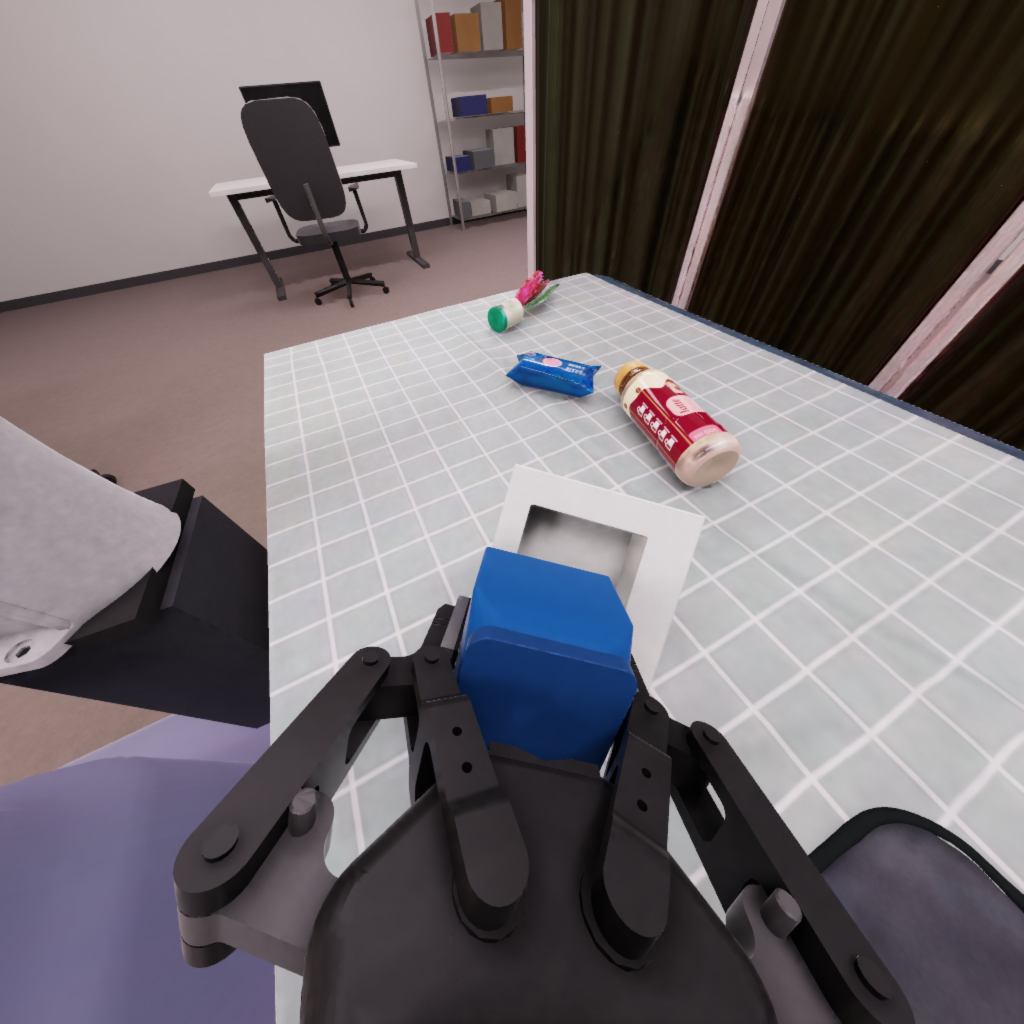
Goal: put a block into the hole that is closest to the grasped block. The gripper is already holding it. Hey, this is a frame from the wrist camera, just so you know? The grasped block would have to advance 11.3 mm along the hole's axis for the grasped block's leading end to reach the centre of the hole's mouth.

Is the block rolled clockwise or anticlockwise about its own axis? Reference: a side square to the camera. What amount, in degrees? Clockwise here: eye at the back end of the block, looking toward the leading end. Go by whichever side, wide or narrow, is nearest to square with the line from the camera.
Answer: clockwise, 16°
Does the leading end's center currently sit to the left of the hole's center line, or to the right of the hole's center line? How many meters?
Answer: left, 0.0255 m
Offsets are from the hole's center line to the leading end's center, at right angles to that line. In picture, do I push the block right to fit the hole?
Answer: Yes
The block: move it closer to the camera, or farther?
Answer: Closer
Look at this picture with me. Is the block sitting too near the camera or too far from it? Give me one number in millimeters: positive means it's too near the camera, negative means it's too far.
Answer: -9.7 mm
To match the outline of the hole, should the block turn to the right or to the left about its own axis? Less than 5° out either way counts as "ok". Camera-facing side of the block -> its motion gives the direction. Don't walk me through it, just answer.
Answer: ok
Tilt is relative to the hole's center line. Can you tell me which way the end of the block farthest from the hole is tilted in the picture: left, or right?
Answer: Left
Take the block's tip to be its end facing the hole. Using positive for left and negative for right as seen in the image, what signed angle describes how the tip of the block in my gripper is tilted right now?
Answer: -4°
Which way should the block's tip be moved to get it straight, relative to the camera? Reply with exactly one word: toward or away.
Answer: away
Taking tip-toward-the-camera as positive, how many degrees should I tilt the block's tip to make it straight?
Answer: -13 degrees
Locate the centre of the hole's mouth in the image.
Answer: [572, 577]
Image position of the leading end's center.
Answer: [531, 614]
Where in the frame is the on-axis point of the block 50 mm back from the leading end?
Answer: [533, 695]
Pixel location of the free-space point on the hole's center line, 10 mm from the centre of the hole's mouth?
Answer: [575, 582]
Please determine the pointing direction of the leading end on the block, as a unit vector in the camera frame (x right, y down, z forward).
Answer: [0.04, -0.30, 0.95]
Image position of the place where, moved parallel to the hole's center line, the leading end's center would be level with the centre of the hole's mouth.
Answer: [531, 606]
